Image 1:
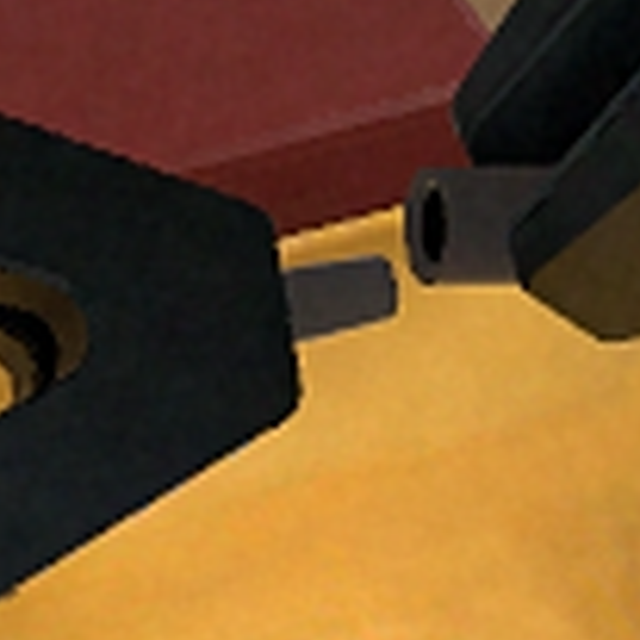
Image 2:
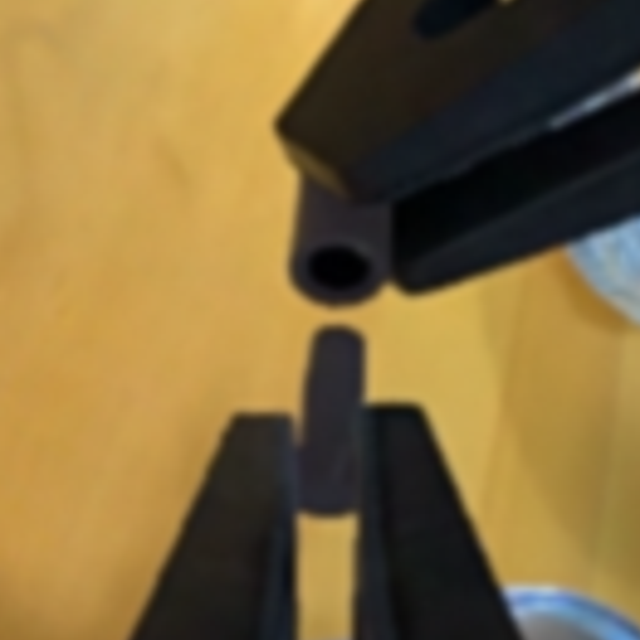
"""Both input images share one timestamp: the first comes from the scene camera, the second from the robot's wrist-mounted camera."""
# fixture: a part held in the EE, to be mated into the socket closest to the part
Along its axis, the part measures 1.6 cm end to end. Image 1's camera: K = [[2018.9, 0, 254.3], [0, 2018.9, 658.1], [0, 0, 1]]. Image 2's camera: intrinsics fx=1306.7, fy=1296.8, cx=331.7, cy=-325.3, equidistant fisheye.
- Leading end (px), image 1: (385, 286)
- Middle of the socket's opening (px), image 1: (427, 226)
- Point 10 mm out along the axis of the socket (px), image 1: (295, 228)
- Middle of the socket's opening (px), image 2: (337, 272)
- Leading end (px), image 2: (338, 339)
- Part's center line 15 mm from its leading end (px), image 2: (325, 488)
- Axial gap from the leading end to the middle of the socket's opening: 4 mm
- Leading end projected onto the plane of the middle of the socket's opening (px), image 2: (340, 309)
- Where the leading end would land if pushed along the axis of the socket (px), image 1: (435, 285)

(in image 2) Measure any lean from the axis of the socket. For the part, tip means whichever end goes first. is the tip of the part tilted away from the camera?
no

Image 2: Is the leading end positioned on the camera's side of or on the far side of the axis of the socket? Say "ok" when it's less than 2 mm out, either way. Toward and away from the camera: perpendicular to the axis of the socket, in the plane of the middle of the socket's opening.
Far side

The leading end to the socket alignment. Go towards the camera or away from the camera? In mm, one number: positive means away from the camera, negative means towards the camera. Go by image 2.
-4
